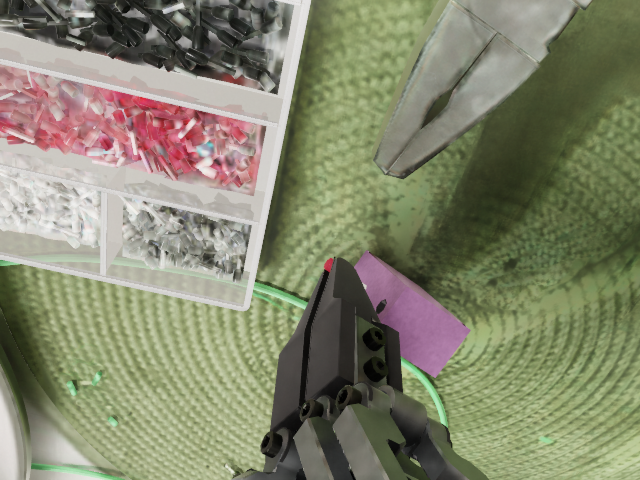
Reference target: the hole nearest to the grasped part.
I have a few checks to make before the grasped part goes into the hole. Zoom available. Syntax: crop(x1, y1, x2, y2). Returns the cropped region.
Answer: crop(300, 230, 400, 330)
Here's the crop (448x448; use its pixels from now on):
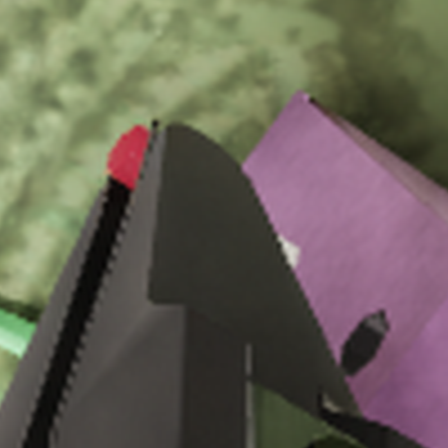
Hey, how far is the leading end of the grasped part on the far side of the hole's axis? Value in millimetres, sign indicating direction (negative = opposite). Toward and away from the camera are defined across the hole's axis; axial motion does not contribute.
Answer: 4.2
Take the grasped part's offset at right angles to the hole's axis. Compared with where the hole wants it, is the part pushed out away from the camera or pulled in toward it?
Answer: Pushed out
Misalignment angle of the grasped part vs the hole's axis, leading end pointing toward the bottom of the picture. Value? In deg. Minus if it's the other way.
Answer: 1
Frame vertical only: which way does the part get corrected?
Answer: Toward the bottom
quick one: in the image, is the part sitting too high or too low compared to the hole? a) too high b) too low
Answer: a
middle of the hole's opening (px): (363, 343)
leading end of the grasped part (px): (289, 264)
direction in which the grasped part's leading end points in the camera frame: [0.78, 0.55, 0.29]
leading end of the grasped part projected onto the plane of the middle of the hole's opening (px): (356, 309)
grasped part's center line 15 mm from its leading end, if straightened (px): (125, 155)
